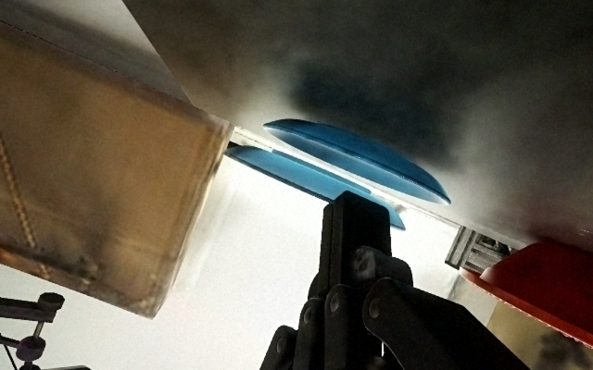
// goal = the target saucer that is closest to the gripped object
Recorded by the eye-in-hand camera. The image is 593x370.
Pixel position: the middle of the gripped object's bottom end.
[321, 170]

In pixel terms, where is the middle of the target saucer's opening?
[352, 166]

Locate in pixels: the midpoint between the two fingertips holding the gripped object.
[356, 207]

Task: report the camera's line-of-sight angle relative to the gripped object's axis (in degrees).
88.0

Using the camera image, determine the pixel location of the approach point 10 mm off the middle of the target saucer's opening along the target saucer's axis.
[344, 184]

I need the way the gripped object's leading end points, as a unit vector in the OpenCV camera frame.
[0.39, -0.92, -0.03]

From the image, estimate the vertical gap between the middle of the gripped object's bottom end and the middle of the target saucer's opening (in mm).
7.8

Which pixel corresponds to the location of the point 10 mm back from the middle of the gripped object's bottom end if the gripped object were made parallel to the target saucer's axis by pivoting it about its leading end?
[314, 188]

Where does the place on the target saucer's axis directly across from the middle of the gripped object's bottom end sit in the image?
[346, 180]

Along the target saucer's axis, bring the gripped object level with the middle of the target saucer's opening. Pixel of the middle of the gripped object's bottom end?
[327, 156]

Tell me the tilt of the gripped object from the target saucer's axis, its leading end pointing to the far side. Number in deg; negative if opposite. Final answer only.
-0.2

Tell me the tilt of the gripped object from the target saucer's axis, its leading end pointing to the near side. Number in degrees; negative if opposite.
0.2
